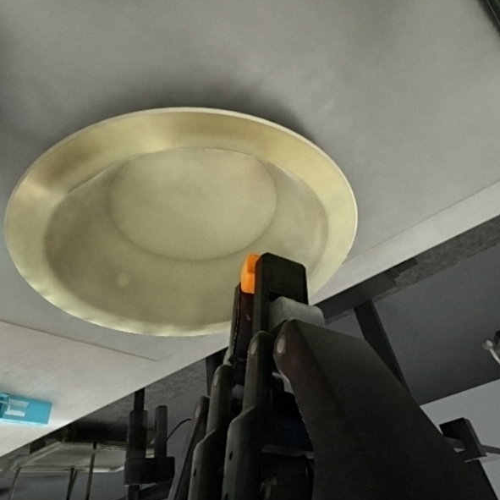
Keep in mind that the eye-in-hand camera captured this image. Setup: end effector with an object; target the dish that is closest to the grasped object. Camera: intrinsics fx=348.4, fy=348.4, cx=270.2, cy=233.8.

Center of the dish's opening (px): (200, 260)
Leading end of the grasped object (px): (265, 264)
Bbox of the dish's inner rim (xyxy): [48, 148, 329, 324]
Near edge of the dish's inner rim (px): (174, 149)
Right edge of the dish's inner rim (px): (328, 244)
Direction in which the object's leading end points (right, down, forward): [-0.13, -0.76, 0.63]
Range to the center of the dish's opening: 17.4 cm
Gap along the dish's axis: 12.7 mm
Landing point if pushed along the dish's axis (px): (261, 243)

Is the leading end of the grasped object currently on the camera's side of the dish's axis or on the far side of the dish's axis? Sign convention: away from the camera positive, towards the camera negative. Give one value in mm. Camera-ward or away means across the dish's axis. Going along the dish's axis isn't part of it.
-7.4

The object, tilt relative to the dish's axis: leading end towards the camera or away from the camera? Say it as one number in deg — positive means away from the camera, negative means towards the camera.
-1

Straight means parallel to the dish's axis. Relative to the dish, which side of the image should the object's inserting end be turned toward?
Left

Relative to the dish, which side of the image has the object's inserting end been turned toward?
Right
